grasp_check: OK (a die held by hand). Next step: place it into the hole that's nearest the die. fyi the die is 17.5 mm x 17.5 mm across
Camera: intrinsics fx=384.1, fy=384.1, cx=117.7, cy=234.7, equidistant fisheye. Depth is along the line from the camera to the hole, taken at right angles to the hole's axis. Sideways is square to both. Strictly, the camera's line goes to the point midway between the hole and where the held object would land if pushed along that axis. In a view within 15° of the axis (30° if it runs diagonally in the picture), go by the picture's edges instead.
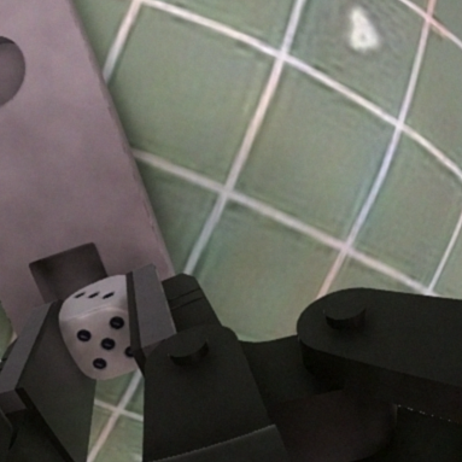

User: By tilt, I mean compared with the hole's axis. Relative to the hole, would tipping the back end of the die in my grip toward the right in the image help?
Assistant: No
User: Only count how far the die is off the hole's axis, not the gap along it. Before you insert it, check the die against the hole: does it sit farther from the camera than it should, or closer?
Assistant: Closer
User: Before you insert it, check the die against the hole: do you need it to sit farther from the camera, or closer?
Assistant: Farther
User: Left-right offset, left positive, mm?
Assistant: -12 mm
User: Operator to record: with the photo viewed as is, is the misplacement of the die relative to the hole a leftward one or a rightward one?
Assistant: Rightward
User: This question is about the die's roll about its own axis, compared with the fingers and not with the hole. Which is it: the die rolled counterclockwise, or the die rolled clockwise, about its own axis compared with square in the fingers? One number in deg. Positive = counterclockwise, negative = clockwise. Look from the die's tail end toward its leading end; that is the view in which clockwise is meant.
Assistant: 1
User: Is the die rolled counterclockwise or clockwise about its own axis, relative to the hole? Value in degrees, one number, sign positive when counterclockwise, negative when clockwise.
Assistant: 4
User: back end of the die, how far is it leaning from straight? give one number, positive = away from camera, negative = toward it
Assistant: -4°
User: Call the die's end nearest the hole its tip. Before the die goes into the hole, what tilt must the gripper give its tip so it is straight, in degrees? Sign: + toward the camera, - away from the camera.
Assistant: +4°
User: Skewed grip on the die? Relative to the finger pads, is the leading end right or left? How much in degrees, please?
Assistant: 0°
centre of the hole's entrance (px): (73, 286)
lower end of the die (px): (110, 310)
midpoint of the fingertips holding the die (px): (109, 334)
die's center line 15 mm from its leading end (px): (108, 339)
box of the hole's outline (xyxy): [27, 241, 120, 326]
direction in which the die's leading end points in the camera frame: [0.01, -0.23, 0.97]
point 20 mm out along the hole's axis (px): (56, 315)
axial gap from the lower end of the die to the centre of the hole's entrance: 19 mm
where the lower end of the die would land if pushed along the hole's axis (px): (118, 283)
